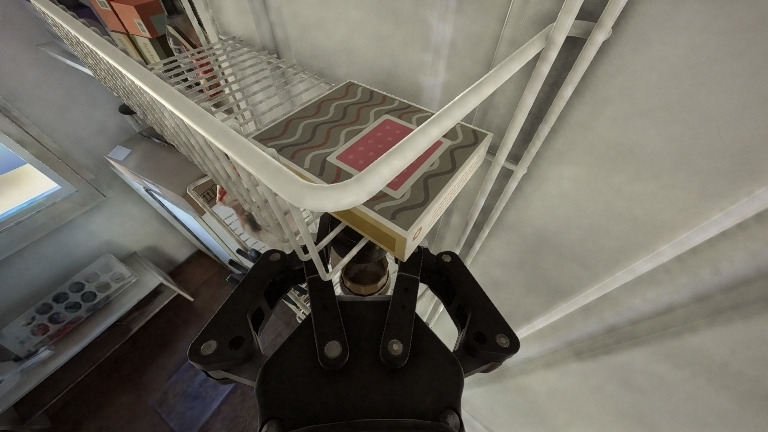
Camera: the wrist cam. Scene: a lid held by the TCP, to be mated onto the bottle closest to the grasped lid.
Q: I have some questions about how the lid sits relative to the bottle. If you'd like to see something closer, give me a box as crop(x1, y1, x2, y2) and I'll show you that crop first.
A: crop(300, 190, 420, 310)
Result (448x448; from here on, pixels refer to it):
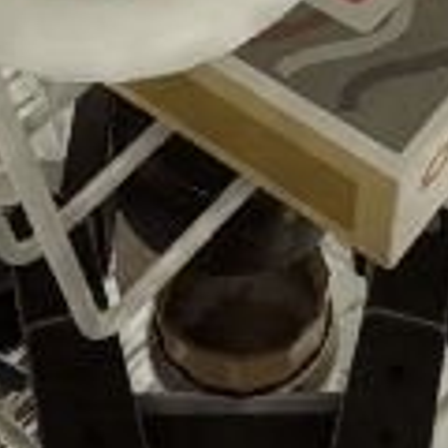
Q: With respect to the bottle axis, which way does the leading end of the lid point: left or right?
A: Left
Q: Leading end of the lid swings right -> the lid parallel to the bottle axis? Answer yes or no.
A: Yes
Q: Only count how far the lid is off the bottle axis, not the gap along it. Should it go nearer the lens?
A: Yes
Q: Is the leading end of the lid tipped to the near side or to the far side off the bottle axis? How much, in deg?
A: Far side, 1°
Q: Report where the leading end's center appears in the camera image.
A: (230, 172)
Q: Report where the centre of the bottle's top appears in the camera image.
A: (240, 277)
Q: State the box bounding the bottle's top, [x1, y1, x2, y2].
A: [151, 201, 329, 361]
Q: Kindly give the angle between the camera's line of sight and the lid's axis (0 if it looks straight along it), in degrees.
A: 33°
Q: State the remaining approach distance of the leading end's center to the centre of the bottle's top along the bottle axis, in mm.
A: 32.9 mm
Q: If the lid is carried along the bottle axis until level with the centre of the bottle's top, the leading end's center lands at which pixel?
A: (237, 256)
